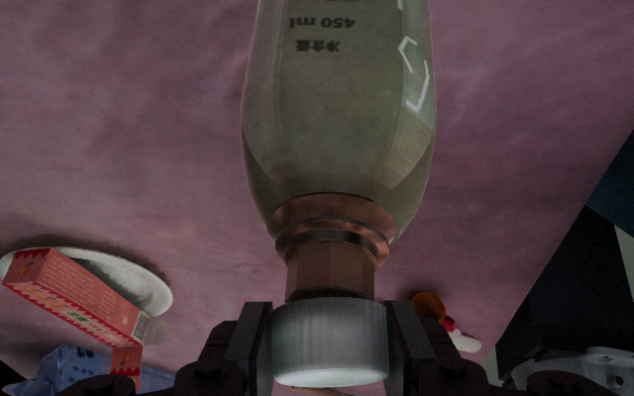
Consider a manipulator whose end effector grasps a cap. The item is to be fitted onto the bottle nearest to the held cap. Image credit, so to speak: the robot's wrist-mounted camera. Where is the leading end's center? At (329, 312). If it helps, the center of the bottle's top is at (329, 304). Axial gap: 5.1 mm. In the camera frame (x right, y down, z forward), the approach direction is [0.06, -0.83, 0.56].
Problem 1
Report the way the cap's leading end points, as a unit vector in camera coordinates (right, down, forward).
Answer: [-0.03, -0.91, 0.42]
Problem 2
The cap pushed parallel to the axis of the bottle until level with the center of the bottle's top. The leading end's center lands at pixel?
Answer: (329, 293)
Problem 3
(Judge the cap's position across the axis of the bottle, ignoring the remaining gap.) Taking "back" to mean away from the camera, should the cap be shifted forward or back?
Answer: back
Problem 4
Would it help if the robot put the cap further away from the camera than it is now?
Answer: Yes
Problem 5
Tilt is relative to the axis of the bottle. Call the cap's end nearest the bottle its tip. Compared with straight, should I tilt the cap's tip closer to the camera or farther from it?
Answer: Farther from the camera.
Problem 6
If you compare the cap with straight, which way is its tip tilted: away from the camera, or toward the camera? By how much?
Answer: Toward the camera, 9 degrees
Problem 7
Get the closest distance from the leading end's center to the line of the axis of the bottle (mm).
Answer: 7.0
